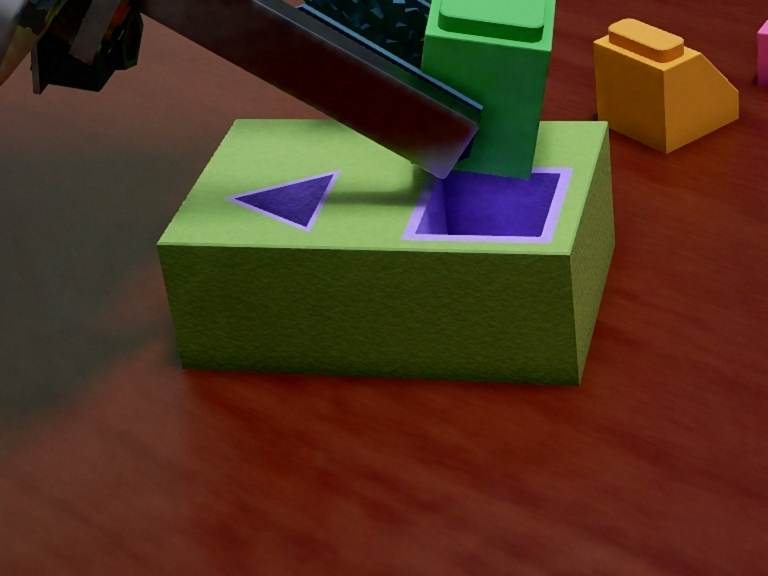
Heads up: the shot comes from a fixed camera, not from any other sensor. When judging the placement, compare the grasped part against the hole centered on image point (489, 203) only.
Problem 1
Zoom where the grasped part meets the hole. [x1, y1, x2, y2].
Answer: [270, 10, 590, 330]
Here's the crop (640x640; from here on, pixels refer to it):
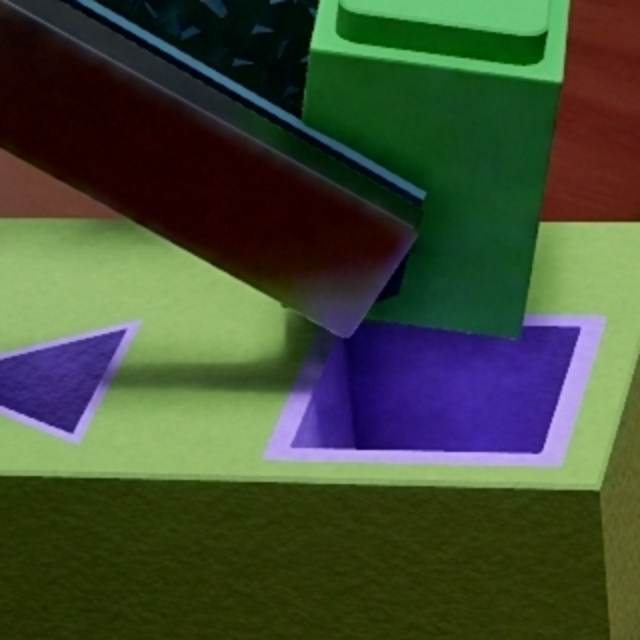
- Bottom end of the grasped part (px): (409, 261)
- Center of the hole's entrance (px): (438, 386)
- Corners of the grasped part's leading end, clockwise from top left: (303, 186), (532, 218), (520, 341), (279, 307)
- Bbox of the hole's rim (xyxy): [289, 323, 581, 453]
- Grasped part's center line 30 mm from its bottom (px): (436, 64)
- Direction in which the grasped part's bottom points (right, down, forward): [-0.09, 0.80, 0.59]
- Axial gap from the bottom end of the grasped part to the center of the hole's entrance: 5.8 mm
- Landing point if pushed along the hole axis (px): (412, 300)
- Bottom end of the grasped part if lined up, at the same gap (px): (434, 346)
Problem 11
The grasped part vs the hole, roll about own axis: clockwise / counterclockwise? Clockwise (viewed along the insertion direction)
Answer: Counterclockwise
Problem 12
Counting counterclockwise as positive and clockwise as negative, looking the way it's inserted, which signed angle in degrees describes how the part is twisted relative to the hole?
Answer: 7°
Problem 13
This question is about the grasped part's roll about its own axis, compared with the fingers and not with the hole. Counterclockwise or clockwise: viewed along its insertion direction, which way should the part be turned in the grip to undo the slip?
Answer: It should be turned clockwise in the grip.
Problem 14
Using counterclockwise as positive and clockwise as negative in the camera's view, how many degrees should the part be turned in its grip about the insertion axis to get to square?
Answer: -6°
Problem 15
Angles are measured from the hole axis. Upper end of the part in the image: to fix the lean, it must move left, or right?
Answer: left
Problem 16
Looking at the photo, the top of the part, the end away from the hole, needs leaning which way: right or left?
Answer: left
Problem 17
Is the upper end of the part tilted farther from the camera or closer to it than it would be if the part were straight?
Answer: closer
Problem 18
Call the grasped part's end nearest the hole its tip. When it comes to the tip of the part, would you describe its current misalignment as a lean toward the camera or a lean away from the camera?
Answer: Away
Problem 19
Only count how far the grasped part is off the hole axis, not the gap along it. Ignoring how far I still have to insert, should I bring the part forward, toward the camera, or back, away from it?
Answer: I should bring it forward.
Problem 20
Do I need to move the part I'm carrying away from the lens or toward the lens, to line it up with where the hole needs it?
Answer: I need to move it toward the lens.
